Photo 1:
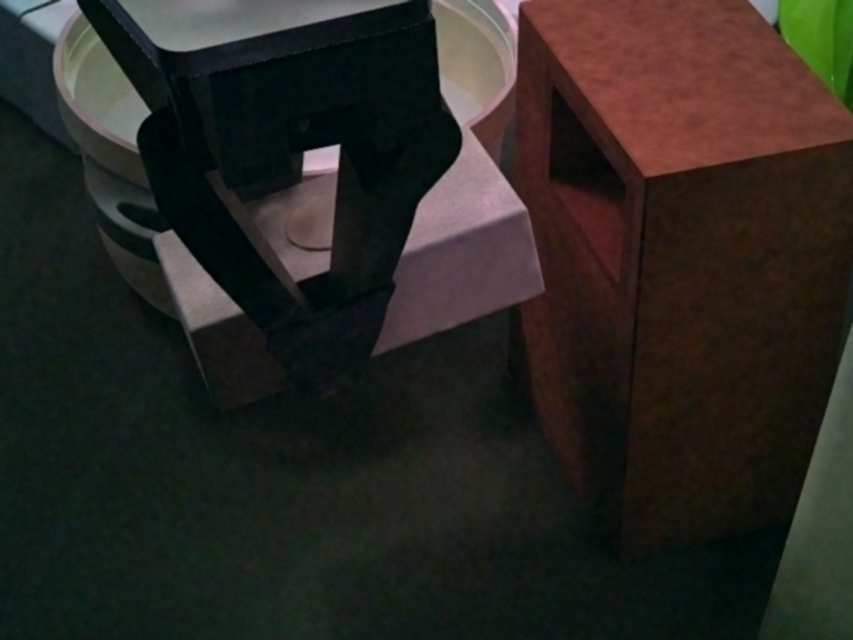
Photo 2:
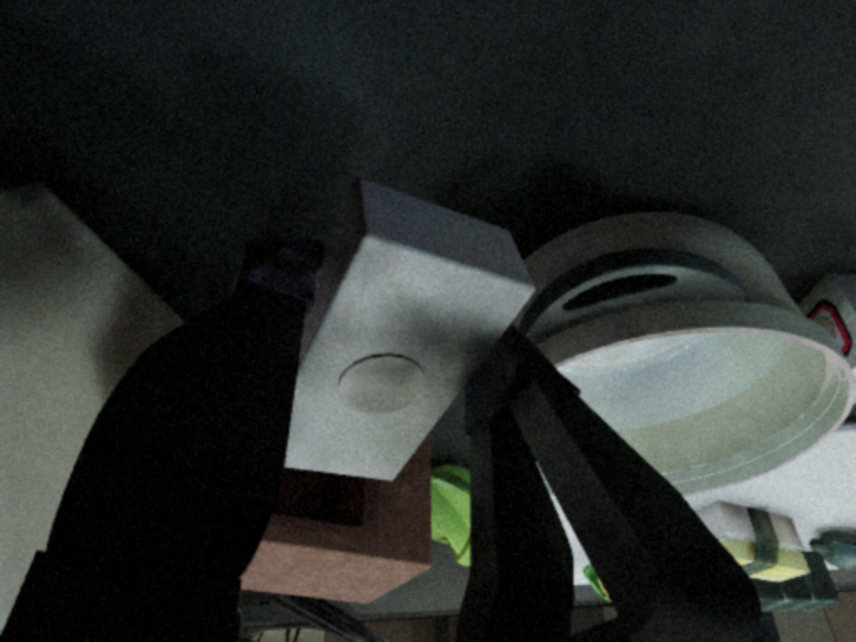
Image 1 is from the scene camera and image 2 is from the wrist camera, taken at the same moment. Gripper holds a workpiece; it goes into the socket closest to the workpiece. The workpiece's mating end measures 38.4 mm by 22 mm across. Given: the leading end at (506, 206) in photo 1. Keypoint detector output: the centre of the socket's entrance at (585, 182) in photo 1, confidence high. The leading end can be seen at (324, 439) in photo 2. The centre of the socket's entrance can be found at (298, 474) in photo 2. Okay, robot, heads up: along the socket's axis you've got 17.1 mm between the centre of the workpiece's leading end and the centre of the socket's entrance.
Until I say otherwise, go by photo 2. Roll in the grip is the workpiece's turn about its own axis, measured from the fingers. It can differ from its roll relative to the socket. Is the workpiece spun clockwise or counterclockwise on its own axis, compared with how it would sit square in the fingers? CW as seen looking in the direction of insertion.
Counterclockwise

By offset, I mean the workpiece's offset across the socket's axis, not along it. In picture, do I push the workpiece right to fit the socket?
No

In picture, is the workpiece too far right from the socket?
Yes

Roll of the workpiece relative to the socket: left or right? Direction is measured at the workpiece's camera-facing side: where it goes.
Right

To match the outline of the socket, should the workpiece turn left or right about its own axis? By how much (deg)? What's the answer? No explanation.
Left, 4 deg

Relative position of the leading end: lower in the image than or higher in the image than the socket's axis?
Higher

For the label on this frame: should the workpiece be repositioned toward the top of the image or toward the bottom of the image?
Bottom

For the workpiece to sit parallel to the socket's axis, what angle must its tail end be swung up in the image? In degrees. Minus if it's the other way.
-11
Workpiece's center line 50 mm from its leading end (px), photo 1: (283, 287)
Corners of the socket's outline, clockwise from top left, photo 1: (552, 83), (626, 185), (619, 284), (548, 179)
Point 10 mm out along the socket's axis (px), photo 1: (540, 190)
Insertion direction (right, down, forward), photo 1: [0.95, -0.19, 0.25]
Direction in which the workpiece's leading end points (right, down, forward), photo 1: [0.93, -0.34, 0.13]
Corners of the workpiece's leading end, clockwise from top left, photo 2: (255, 395), (384, 418), (393, 482), (251, 464)
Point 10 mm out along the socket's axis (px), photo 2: (310, 460)
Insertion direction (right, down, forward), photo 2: [-0.46, 0.56, 0.69]
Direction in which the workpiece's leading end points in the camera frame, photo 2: [-0.44, 0.70, 0.56]
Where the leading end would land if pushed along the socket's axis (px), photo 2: (304, 463)
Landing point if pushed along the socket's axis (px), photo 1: (582, 192)
